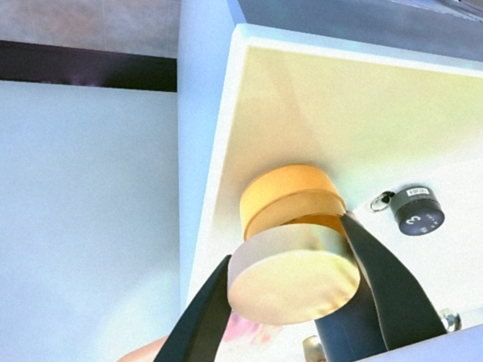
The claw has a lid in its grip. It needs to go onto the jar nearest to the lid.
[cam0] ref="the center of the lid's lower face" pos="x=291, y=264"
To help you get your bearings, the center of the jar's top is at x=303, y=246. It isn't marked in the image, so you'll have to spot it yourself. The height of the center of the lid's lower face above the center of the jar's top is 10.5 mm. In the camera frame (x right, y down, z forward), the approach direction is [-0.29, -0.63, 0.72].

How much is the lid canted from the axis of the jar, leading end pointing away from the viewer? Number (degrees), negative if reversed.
+7

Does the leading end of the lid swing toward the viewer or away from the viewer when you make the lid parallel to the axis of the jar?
toward

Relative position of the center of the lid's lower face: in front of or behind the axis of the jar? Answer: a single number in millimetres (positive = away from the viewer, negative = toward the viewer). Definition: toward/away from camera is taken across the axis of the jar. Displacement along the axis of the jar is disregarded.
-5.0

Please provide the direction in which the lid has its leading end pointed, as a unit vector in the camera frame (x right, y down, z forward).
[-0.14, -0.58, 0.81]

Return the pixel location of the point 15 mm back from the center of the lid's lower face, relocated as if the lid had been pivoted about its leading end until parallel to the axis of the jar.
x=298, y=289

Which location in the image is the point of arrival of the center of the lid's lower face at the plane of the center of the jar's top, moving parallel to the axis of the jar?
x=286, y=248
